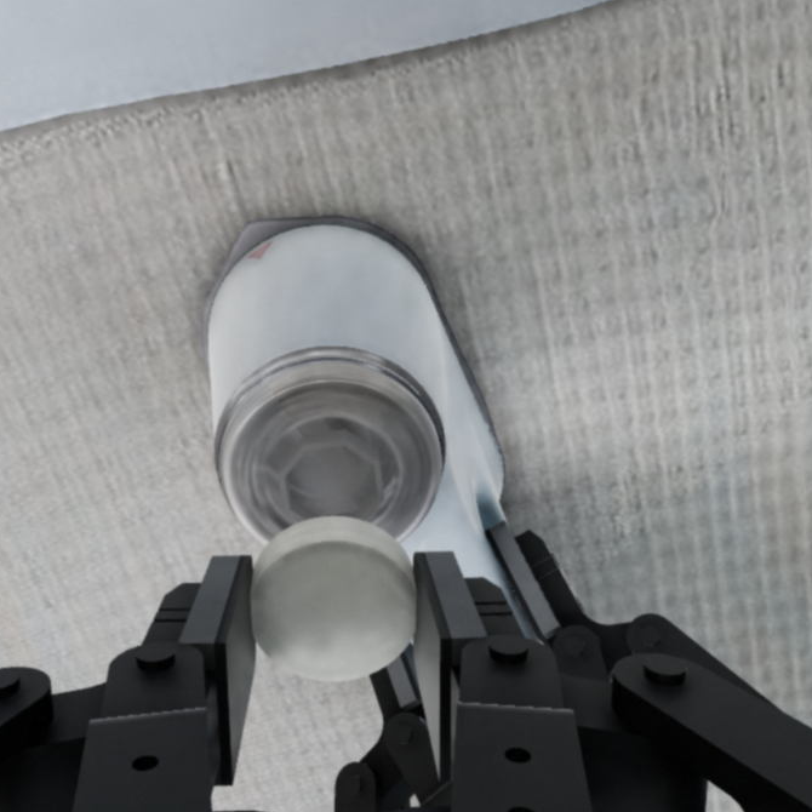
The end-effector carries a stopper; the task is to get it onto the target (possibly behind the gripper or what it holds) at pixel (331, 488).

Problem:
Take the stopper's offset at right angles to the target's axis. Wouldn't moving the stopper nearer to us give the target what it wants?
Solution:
No
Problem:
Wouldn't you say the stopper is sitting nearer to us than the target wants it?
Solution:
Yes
